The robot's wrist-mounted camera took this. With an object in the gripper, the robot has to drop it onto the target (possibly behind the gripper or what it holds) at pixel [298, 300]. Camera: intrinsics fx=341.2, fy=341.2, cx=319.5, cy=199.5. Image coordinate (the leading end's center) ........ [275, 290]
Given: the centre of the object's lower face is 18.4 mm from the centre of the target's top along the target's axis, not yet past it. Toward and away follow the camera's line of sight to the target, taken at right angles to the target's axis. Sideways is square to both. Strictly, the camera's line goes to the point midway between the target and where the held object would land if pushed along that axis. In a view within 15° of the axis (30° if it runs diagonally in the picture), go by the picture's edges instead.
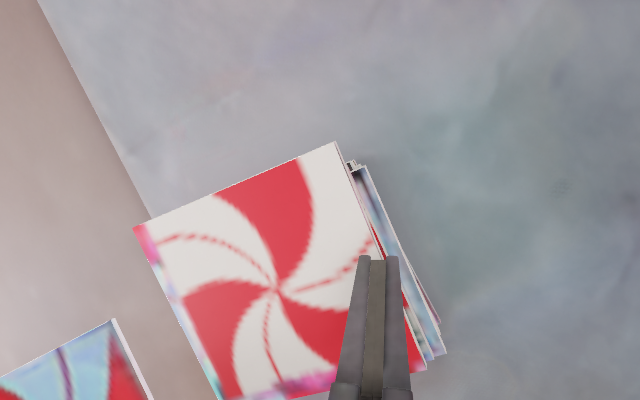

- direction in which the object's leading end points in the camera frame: [0.20, -0.22, 0.96]
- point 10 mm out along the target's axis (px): [292, 311]
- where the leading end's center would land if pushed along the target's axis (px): [287, 273]
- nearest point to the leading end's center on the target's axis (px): [287, 321]

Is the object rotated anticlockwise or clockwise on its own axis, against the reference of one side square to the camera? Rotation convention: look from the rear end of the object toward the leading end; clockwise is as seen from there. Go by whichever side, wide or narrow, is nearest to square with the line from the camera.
clockwise

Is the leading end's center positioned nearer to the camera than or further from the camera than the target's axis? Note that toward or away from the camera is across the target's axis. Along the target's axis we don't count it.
nearer

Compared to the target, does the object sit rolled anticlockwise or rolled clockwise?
clockwise

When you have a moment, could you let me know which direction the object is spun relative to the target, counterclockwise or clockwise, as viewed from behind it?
Clockwise
